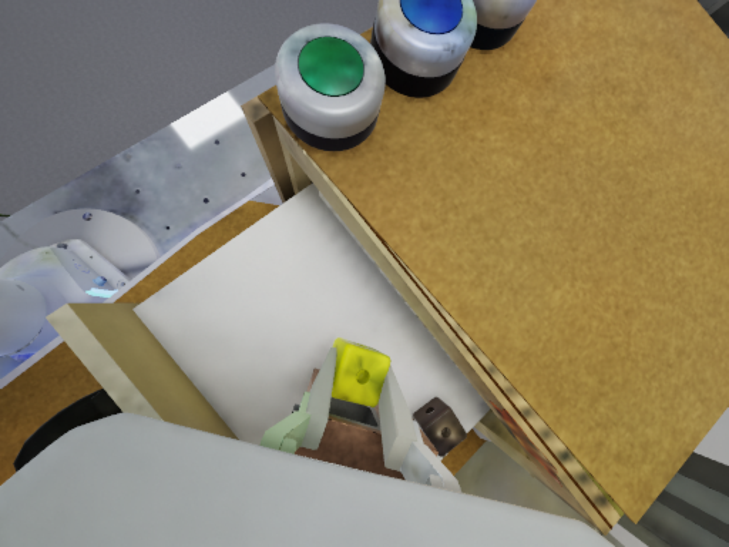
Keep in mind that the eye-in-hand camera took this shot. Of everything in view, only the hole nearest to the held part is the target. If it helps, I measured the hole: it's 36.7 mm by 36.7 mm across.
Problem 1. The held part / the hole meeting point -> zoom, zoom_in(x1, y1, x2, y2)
zoom_in(280, 310, 430, 460)
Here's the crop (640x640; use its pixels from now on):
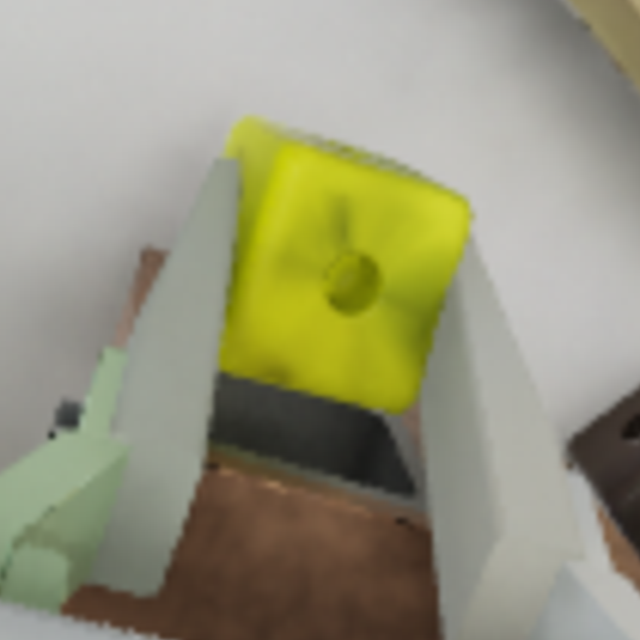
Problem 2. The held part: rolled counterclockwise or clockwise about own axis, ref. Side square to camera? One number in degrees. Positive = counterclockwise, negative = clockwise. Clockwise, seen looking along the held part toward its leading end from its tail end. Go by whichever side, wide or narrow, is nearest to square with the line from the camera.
22
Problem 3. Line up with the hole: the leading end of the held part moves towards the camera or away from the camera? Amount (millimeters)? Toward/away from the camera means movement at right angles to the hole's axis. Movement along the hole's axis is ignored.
Can't tell exactly from this view: somewhere between 2.0 mm away and 15.0 mm away. I'd look again from closer, or from another side.
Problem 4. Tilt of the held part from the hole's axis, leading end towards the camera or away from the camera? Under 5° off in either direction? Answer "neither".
neither
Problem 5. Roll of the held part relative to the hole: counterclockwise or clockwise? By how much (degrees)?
Counterclockwise, 12°
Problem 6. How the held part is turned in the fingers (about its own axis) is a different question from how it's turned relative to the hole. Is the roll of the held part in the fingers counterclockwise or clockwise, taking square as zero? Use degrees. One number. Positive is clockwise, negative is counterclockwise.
-12
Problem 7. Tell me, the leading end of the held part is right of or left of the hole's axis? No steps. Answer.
Left
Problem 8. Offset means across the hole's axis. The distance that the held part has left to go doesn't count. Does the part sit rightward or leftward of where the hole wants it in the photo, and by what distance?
Leftward, 5.0 mm
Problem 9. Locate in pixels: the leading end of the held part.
(284, 360)
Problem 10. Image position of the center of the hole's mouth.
(296, 423)
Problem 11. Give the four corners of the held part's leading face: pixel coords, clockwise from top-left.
(169, 303), (342, 348), (413, 424), (212, 374)
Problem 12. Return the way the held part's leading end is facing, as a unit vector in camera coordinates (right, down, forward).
[-0.32, 0.93, -0.18]
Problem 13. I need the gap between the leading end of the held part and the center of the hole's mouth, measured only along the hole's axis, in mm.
9.7 mm
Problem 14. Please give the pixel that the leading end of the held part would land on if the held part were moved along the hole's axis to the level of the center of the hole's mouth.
(265, 420)
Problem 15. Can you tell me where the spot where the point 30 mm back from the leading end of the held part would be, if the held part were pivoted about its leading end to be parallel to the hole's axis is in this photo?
(341, 180)
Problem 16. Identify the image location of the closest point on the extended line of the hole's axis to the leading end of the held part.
(315, 364)
